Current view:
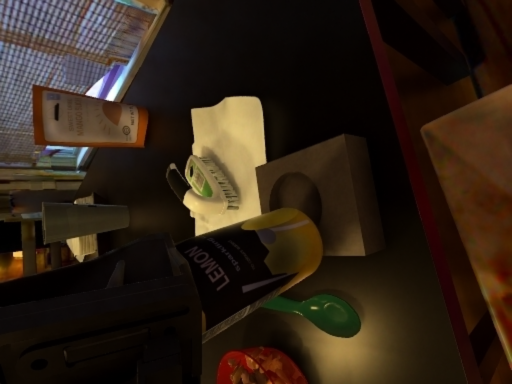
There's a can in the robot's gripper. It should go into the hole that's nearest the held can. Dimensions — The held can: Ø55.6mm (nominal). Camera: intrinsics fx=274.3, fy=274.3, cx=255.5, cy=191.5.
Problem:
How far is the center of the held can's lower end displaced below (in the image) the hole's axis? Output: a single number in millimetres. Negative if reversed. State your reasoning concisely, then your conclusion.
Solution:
Leading end at (298, 238), hole at (293, 206)
Gap along the axis ≈ 4.5 mm
Pushed straight in, it lands at (302, 237)
Its miss has a component of 32.7 px down in the image
Scale that way ≈ 1.21 px/mm
Offset = 32.7 / 1.21 = 27.0 mm
=> +27.0
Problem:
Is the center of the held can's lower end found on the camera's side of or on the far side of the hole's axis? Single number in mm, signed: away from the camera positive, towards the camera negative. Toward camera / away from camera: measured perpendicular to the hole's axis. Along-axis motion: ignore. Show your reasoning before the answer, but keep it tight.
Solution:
Leading end at (298, 238), hole at (293, 206)
Gap along the axis ≈ 4.5 mm
Pushed straight in, it lands at (302, 237)
Its miss has a component of 4.0 px towards the camera
Scale that way ≈ 0.9 px/mm
Offset = 4.0 / 0.9 = 4.4 mm
=> -4.4
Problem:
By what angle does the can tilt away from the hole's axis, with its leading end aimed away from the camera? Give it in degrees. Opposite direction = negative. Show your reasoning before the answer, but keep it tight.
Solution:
Leading end at (298, 238)
50 mm back along its center line: (253, 259)
If it were straight, that would be at (251, 248)
The difference has a component of 0.6 px towards the camera
At about 0.9 px/mm, that's 0.6 / 0.9 = 0.7 mm
Its back end leans asin(0.7 / 50) = 1° that way, so its leading end points away from the camera
=> +1
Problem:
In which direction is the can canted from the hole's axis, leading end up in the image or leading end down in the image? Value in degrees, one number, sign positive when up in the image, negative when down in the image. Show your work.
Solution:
Leading end at (298, 238)
50 mm back along its center line: (253, 259)
If it were straight, that would be at (251, 248)
The difference has a component of 11.3 px down in the image
At about 1.48 px/mm, that's 11.3 / 1.48 = 7.6 mm
Its back end leans asin(7.6 / 50) = 9° that way, so its leading end points up in the image
=> +9
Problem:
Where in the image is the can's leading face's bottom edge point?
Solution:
(306, 266)
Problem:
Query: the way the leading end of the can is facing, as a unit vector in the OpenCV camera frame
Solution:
[0.72, -0.18, 0.67]
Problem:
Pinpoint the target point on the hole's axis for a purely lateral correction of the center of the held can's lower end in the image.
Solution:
(289, 206)
